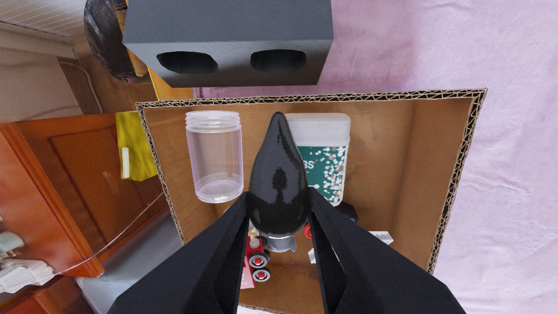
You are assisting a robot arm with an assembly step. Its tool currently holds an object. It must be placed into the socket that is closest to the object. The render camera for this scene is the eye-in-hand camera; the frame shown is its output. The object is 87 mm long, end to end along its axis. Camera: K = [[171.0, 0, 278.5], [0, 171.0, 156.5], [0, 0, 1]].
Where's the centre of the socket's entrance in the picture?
x=278, y=61

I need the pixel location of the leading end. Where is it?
x=278, y=111

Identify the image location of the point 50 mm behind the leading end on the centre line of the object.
x=278, y=183

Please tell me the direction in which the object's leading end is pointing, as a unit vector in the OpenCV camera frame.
[0.00, -1.00, 0.09]

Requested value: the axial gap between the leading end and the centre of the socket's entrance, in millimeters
37 mm

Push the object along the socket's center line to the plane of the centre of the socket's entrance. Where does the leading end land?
x=278, y=65

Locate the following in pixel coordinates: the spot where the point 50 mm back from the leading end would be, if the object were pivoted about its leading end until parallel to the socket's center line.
x=279, y=183

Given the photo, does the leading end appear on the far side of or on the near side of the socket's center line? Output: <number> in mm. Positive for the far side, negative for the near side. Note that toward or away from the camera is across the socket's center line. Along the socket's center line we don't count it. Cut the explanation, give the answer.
4

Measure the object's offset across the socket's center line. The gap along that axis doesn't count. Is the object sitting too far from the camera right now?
Yes

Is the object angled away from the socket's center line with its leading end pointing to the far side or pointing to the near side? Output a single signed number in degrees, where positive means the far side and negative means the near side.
-4

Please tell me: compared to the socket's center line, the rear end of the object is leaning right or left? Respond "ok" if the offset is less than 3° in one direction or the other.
ok

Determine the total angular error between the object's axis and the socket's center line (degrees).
4°
